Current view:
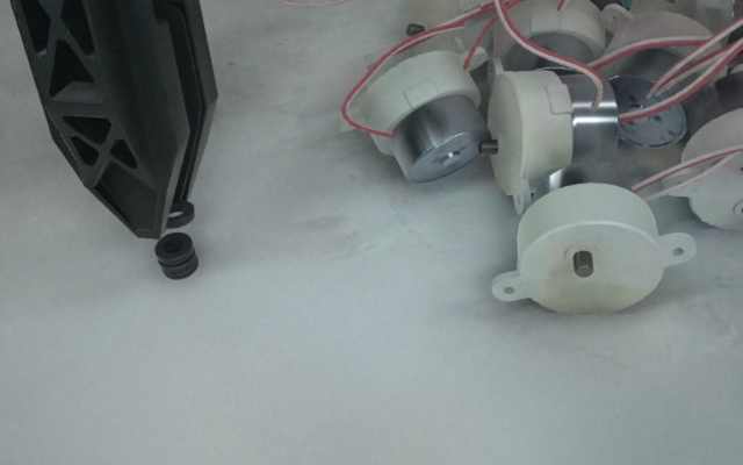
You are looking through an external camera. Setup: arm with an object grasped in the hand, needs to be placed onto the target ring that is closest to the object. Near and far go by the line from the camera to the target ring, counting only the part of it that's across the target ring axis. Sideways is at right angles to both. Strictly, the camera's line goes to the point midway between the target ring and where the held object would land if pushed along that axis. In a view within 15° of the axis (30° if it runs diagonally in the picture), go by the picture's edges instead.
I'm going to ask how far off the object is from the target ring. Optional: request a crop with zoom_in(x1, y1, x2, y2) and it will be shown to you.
zoom_in(120, 160, 240, 280)
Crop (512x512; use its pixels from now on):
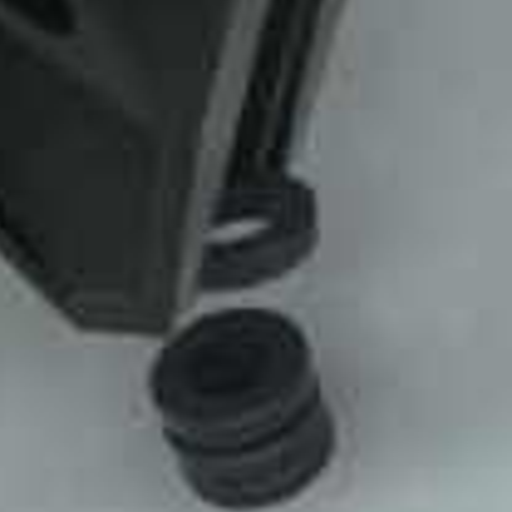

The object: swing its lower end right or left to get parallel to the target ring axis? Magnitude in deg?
right, 5°

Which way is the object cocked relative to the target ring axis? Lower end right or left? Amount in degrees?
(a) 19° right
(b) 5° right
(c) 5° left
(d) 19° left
c

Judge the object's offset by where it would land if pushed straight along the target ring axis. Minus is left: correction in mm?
-3.0 mm

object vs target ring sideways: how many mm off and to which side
3.0 mm, right

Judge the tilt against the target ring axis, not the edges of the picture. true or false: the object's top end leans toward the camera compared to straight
false

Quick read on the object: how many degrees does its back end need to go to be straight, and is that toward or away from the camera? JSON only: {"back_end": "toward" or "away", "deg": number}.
{"back_end": "toward", "deg": 10}
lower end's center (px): (239, 245)
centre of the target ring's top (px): (227, 363)
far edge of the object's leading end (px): (221, 203)
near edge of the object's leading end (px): (258, 288)
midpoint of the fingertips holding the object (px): (208, 254)
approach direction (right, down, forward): [0.10, 0.68, 0.73]
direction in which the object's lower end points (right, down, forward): [0.08, 0.81, 0.58]
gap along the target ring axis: 9.6 mm
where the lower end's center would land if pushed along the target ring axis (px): (282, 359)
